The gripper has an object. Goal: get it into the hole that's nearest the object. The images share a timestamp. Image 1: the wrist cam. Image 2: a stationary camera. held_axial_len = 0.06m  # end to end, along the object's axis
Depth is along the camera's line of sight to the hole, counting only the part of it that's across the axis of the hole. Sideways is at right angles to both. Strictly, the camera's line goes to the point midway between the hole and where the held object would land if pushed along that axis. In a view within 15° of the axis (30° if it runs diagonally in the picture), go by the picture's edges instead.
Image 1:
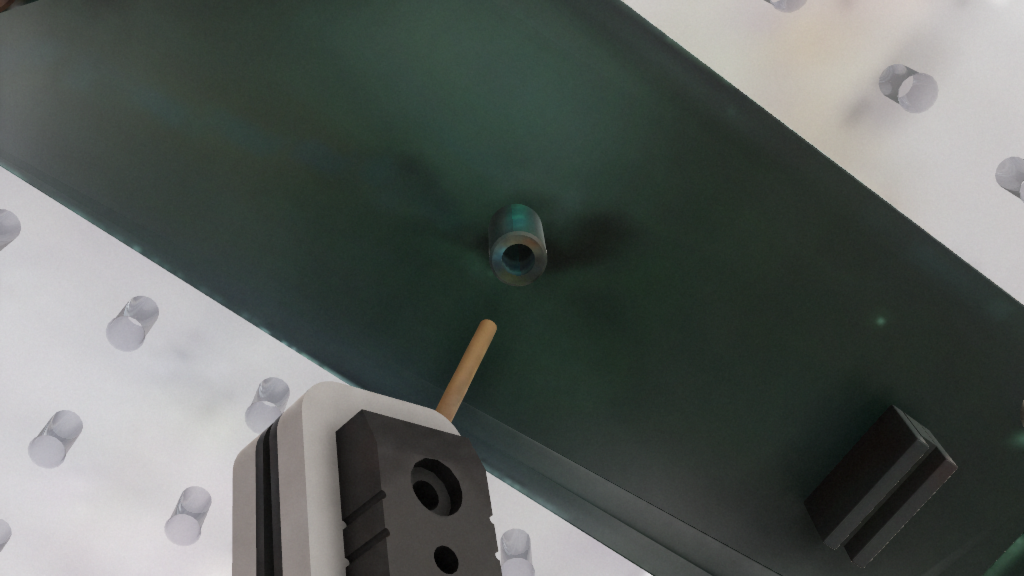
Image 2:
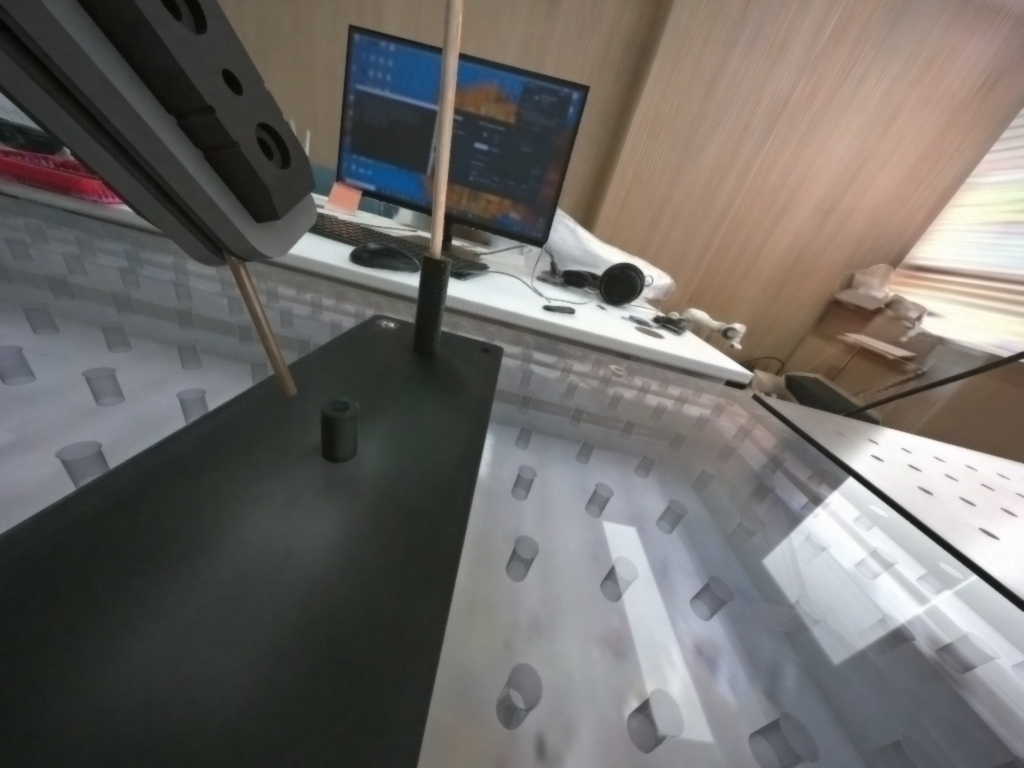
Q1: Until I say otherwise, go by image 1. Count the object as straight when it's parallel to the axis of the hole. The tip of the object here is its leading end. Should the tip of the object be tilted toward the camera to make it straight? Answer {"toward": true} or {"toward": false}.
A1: {"toward": false}
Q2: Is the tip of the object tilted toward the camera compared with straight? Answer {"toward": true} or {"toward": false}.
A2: {"toward": true}
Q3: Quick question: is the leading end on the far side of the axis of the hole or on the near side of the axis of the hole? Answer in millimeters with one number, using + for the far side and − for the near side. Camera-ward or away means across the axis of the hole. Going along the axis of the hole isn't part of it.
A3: 9
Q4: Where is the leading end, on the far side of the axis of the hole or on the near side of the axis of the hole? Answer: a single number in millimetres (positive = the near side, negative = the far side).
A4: -9
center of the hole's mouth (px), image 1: (518, 259)
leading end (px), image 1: (488, 325)
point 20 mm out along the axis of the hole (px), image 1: (523, 312)
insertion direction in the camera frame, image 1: [-0.03, -0.34, 0.94]
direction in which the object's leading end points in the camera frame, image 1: [0.27, -0.54, 0.79]
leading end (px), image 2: (291, 394)
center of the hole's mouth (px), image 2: (340, 406)
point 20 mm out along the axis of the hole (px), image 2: (339, 325)
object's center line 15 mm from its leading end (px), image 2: (263, 327)
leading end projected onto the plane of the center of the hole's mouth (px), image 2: (291, 400)
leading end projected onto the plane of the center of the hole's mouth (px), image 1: (488, 321)
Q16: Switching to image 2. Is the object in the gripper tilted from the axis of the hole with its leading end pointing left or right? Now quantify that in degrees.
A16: 15° right
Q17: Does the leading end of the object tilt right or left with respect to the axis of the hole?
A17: right
